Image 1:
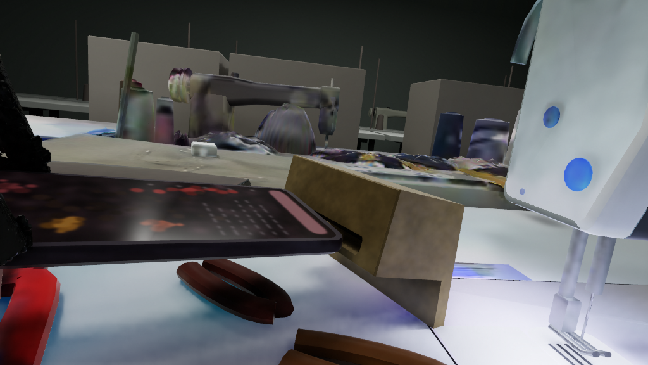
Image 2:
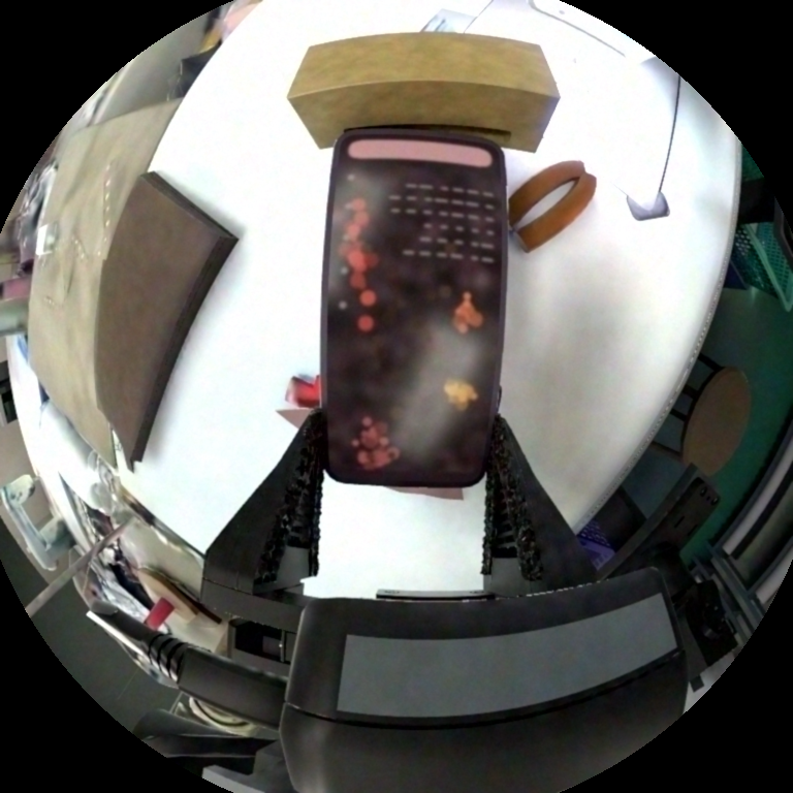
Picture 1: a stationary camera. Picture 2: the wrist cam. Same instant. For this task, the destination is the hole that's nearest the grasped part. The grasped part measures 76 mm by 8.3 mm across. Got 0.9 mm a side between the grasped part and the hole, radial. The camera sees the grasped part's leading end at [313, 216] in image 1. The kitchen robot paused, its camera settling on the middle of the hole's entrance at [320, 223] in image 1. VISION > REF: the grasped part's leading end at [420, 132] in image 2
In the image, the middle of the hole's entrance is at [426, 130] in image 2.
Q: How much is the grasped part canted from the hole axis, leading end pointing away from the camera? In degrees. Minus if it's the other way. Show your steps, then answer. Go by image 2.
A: If it were straight, the grasped part would be seen about 46° from end-on
It's seen about 53° from end-on
Its tail end leans 53 - 46 = 7° away from the camera, so its leading end points toward the camera
So: -7
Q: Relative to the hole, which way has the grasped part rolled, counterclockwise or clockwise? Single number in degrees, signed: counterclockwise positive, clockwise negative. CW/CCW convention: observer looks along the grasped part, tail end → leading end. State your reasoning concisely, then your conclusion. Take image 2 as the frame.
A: Across its leading end, its midline runs from [347, 132] to [492, 142]
Matched to the hole, that would run from [349, 137] to [494, 137]
So it's rolled about 7° clockwise
So: -7
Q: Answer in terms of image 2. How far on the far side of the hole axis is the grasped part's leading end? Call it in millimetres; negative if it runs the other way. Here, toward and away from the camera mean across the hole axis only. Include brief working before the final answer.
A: Image 2: leading end at [420, 132], hole at [426, 130]
Image 1: leading end at [313, 216], hole at [320, 223]
Let g be the gap along the axis, d the offset away from image 2's camera, and s the offset to the right in image 2
s ≈ -2.6 mm
In image 2 it looks 1.3 mm out along the axis: 0.72 g + 0.7 d + 0.01 s = 1.3
In image 1 it looks -3.2 mm across the axis (down is positive): 0.96 d + 0.29 s = -3.2
Solving: g = 4.3 mm, d = -2.5 mm
So: -2.5
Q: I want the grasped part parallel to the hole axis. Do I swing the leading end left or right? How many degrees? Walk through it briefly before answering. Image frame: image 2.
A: Leading end at [420, 132]
50 mm back along its center line: [417, 227]
If it were straight, that would be at [416, 222]
The difference has a component of 1.6 px right
At about 2.51 px/mm, that's 1.6 / 2.51 = 0.6 mm
Its tail end leans asin(0.6 / 50) = 1° that way, so its leading end points left
So: 1° right
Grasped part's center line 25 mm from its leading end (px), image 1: [274, 215]
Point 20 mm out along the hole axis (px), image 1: [291, 218]
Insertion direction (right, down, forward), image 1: [0.81, 0.18, 0.55]
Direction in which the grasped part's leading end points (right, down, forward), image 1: [0.84, 0.07, 0.54]
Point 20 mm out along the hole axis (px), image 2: [425, 160]
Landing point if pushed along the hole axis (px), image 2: [421, 126]
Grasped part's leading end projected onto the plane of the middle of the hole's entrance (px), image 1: [319, 217]
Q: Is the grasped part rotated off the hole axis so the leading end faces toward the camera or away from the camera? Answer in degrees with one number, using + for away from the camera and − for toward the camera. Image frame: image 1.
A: -1
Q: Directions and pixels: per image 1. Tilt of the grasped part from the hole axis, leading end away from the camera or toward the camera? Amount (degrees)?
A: 1° toward
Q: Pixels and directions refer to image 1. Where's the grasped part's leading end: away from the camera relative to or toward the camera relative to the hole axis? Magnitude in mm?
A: 1.7 mm away
